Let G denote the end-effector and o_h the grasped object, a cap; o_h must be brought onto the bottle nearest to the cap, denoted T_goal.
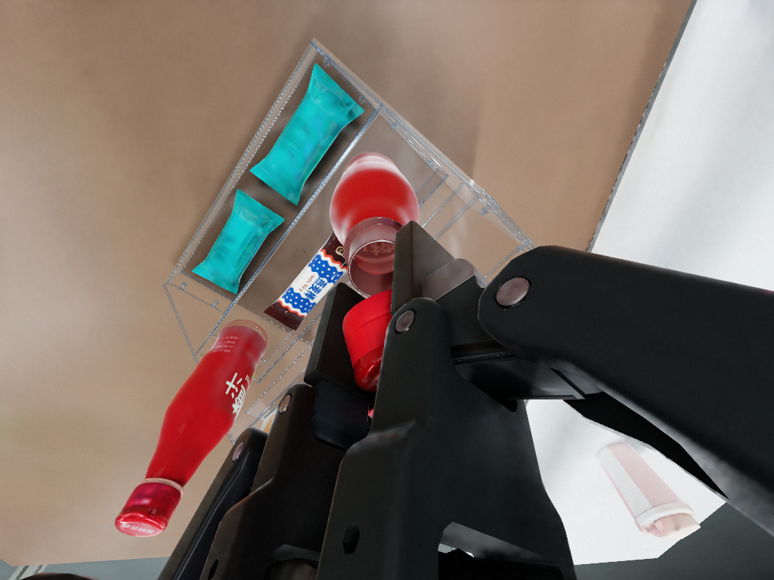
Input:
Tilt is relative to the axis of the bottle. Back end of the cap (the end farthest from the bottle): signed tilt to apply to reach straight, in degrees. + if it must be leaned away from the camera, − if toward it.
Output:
-29°
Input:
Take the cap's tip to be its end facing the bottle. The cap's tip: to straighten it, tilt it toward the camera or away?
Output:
Away, by 29°.
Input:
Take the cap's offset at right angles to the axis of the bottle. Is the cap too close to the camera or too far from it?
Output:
Too far
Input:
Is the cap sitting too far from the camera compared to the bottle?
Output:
Yes
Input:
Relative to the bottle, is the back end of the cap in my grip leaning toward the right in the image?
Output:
Yes
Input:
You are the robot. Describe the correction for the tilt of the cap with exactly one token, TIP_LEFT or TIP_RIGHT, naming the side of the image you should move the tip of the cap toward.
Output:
TIP_RIGHT
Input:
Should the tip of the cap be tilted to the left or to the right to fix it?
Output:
The tip should be tilted to the right.
